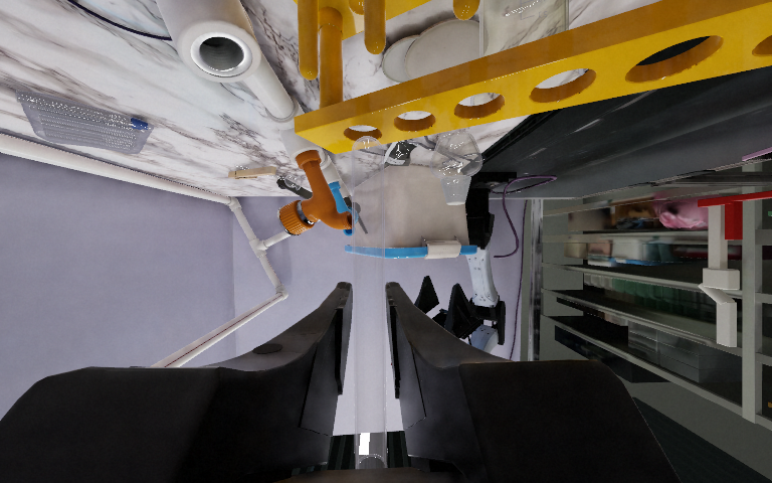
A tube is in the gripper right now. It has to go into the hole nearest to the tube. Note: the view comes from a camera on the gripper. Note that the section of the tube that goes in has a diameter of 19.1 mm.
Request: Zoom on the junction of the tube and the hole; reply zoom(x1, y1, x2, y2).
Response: zoom(310, 110, 440, 240)
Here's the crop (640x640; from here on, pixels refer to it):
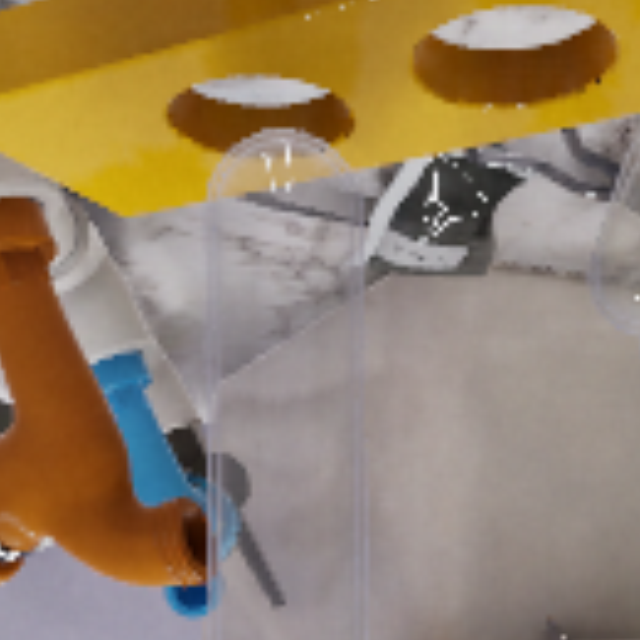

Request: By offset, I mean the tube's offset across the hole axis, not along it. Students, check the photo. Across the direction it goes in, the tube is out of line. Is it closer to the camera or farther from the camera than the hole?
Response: Farther

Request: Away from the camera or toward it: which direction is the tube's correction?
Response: Toward the camera.

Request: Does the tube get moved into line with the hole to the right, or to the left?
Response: left
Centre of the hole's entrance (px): [260, 121]
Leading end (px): [283, 136]
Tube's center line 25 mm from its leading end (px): [285, 339]
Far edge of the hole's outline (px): [262, 158]
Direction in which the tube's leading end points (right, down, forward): [-0.01, -1.00, 0.00]
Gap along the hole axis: 0.4 mm
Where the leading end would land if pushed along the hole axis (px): [283, 133]
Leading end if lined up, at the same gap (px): [260, 124]
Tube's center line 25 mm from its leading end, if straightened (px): [286, 339]
